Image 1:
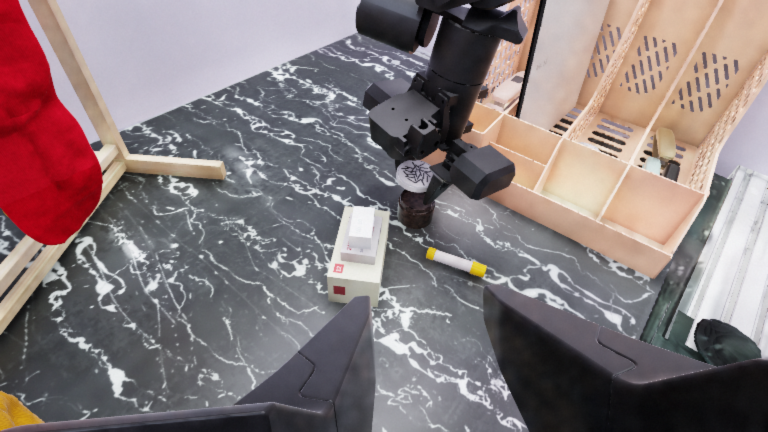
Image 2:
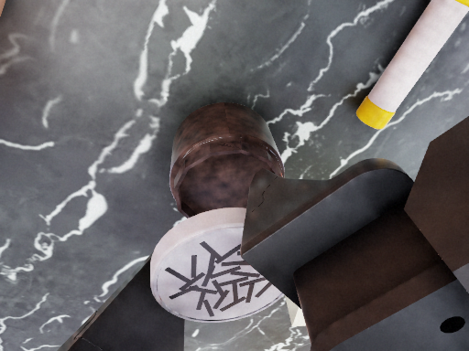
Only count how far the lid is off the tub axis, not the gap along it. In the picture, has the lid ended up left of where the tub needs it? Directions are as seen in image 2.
Yes

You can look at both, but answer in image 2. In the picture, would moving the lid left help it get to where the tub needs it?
No

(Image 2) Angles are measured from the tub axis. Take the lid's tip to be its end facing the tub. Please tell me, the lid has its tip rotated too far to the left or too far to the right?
Too far to the left.

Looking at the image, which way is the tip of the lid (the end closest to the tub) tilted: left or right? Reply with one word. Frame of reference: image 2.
left

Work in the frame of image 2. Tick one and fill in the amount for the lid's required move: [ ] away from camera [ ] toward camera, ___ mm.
Toward camera, 4.1 mm

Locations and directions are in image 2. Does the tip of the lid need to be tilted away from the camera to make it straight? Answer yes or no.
no

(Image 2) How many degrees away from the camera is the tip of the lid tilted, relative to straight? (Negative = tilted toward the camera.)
1.7°
